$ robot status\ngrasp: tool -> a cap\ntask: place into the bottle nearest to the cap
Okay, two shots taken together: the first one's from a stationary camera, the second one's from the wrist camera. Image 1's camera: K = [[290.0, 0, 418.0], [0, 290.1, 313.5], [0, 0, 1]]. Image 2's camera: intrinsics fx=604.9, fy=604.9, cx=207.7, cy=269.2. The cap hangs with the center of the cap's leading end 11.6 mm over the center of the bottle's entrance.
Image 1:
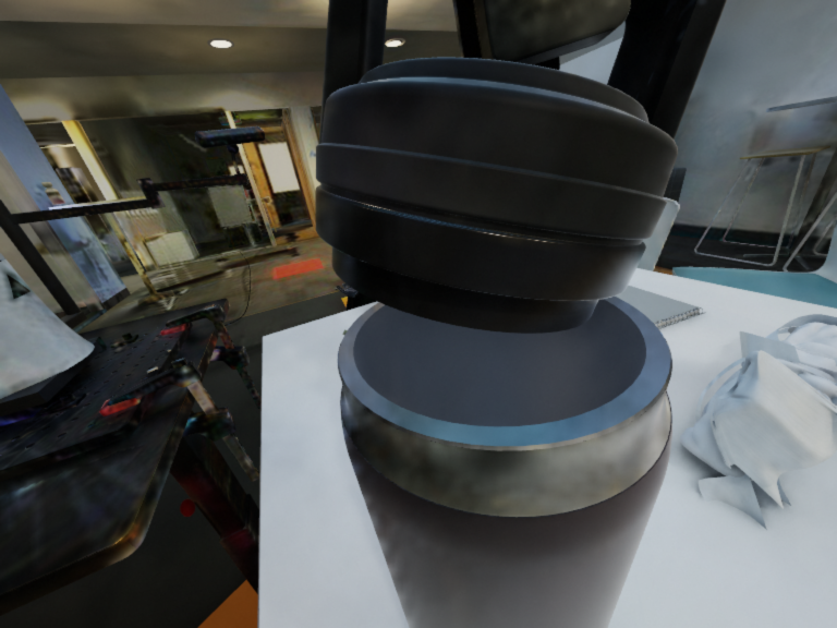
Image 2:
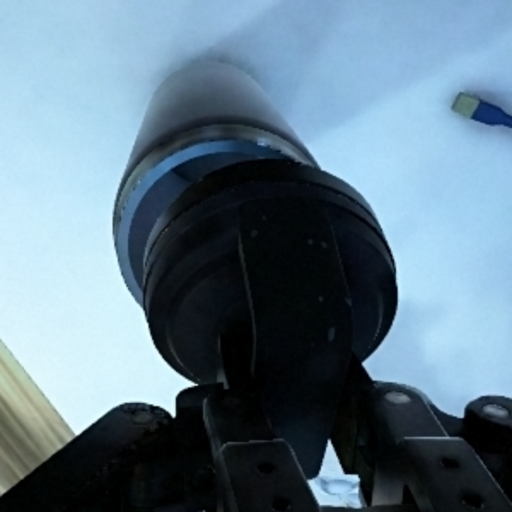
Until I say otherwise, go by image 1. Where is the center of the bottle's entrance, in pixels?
(483, 322)
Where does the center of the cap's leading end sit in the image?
(459, 271)
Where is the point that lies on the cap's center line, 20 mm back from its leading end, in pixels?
(475, 196)
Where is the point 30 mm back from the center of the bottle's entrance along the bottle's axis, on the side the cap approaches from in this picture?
(478, 205)
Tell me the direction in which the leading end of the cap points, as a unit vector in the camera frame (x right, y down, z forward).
[-0.15, 0.89, 0.43]
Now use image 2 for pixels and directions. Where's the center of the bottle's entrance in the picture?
(227, 249)
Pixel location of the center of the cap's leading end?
(260, 249)
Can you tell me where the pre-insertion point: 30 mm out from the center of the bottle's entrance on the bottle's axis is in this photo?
(232, 286)
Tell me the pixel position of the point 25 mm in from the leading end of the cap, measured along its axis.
(269, 301)
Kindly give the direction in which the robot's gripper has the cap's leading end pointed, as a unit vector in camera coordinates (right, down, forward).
[-0.05, -0.65, 0.76]
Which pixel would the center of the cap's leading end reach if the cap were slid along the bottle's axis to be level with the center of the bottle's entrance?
(256, 236)
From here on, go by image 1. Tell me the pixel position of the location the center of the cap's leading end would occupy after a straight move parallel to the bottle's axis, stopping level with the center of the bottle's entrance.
(461, 308)
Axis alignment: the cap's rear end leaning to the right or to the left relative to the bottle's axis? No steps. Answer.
Right
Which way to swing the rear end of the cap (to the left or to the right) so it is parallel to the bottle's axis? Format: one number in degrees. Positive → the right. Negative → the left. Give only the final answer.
-16
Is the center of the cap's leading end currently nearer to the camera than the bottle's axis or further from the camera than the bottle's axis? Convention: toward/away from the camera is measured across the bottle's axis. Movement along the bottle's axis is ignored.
Further
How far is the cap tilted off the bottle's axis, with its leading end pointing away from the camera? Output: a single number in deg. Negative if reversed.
-3
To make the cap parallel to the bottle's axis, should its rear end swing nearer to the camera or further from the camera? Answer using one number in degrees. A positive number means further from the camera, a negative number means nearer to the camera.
-3
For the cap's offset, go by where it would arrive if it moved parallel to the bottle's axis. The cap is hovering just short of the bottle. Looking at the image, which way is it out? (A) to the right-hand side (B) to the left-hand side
B
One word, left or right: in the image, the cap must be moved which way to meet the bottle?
right
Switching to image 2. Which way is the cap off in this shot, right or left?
It's off to the right.
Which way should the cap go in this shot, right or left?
It should go left.
